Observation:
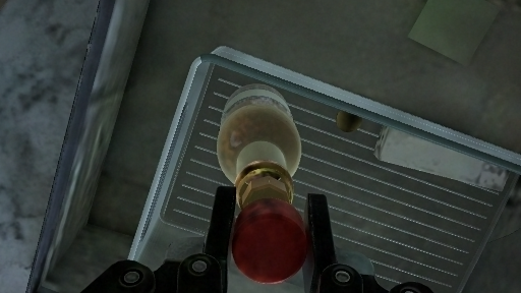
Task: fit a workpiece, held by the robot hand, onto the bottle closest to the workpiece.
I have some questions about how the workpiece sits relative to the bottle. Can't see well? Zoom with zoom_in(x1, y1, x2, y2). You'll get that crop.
zoom_in(190, 113, 370, 293)
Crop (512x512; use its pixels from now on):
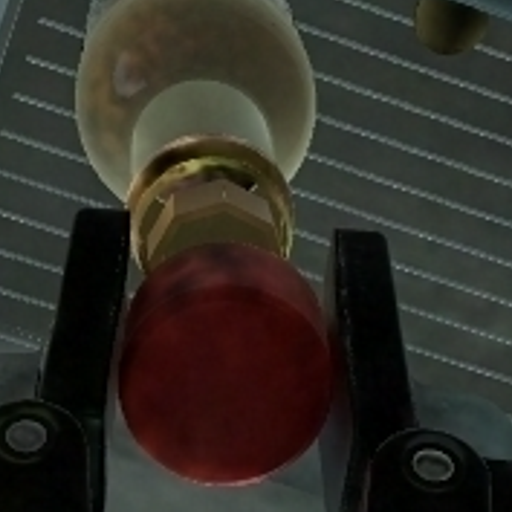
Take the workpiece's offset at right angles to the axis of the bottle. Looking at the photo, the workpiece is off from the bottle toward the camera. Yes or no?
Yes
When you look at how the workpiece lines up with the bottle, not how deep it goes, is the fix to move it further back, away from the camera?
Yes
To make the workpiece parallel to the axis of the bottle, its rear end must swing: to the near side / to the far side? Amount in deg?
Near side, 1°
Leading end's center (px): (224, 336)
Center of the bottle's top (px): (217, 267)
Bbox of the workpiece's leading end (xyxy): [124, 241, 324, 429]
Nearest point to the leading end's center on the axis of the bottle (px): (228, 363)
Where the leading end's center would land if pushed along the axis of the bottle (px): (214, 244)
